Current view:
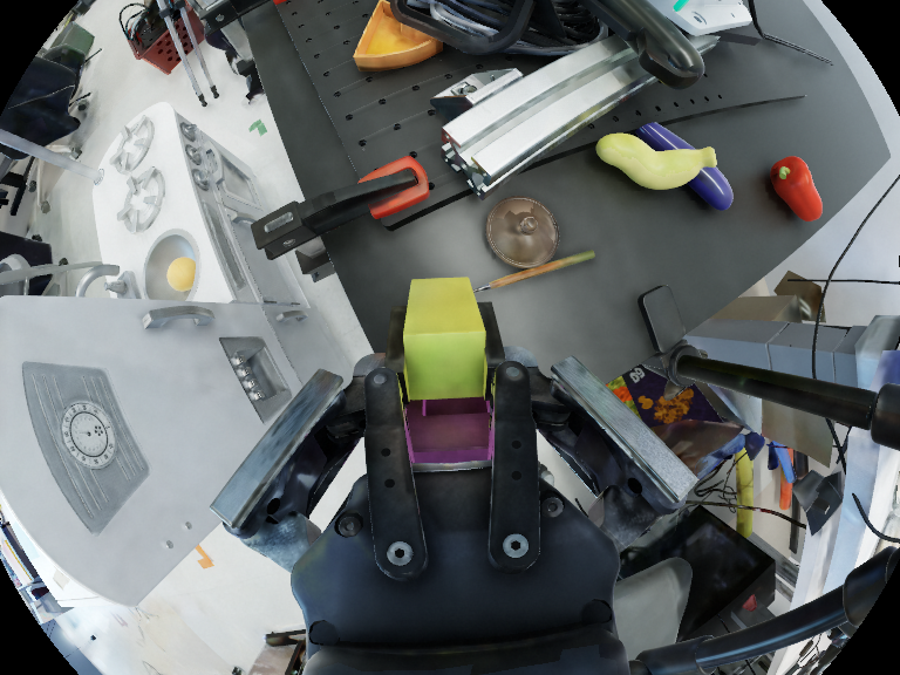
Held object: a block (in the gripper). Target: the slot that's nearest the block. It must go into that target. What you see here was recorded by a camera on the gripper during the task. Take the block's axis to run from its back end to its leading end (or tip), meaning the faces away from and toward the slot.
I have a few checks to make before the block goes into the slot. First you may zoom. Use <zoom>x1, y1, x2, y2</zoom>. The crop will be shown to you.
<zoom>330, 250, 540, 460</zoom>
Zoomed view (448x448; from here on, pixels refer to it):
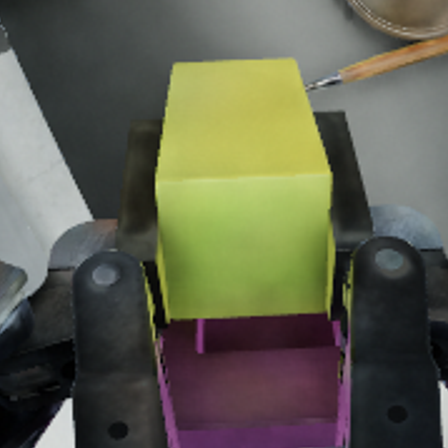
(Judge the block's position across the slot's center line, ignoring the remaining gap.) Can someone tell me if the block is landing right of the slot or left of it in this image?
It's landing left of it.
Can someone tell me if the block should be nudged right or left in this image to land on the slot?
It should be nudged right.
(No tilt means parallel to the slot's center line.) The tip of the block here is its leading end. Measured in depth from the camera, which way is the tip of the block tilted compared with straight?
Toward the camera
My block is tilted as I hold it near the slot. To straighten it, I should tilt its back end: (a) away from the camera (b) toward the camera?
b
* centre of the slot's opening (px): (265, 249)
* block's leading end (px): (242, 232)
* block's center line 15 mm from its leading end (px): (240, 171)
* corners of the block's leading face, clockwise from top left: (180, 172), (295, 167), (327, 314), (169, 322)
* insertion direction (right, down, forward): [0.02, 0.82, 0.57]
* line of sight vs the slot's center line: 50 degrees
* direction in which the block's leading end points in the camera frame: [0.02, 0.88, 0.48]
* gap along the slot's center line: 6 mm
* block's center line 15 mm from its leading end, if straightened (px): (240, 175)
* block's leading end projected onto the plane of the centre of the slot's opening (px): (243, 251)
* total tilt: 6 degrees
